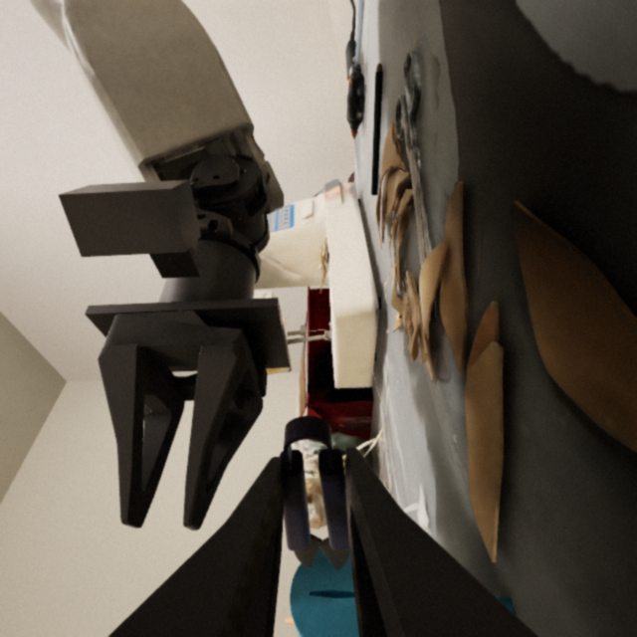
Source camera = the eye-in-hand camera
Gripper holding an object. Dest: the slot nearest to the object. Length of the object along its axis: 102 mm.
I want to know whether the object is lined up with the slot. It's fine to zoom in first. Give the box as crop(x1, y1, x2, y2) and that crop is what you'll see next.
crop(240, 490, 380, 630)
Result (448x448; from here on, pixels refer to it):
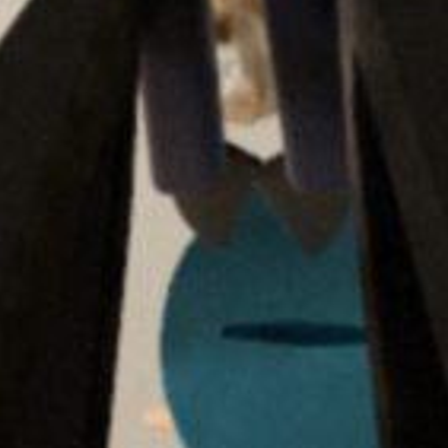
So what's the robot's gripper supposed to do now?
Move the object 4.1 mm right and 4.8 mm towards the camera. Then guide it straight in.
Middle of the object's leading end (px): [268, 258]
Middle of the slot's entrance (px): [305, 333]
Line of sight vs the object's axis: 17°
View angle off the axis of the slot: 15°
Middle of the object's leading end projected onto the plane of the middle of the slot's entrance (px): [272, 296]
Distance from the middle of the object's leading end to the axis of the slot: 6.3 mm
